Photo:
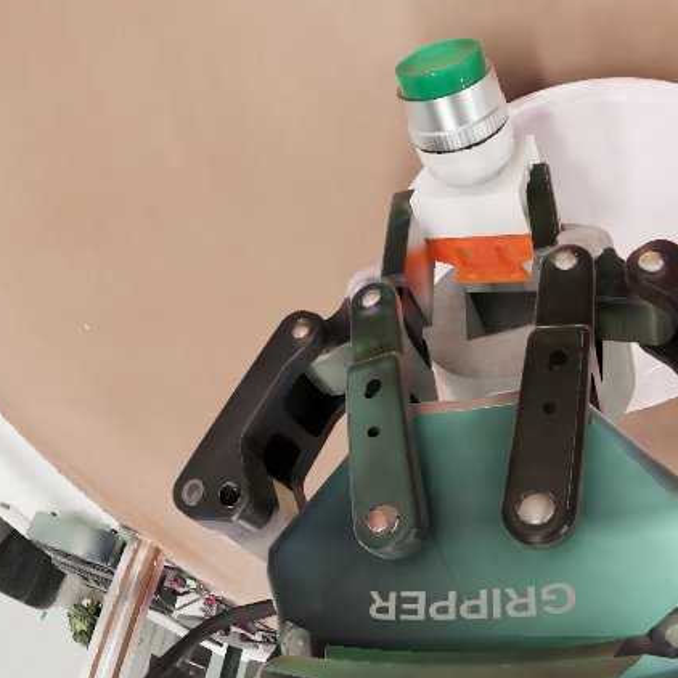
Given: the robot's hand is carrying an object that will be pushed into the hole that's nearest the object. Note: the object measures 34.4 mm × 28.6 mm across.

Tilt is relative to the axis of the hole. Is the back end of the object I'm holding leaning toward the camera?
Yes.

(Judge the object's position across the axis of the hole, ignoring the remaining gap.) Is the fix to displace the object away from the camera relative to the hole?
No

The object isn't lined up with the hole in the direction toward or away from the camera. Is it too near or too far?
Too far

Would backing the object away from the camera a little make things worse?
Yes

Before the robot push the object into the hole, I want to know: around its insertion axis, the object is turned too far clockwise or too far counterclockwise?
Too far clockwise

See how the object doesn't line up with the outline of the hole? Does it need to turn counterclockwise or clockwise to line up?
counterclockwise

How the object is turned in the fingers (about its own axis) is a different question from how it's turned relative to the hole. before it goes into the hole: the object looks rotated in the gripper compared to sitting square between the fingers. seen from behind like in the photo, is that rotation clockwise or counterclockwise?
clockwise

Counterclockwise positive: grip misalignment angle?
-13°

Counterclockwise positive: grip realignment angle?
+13°
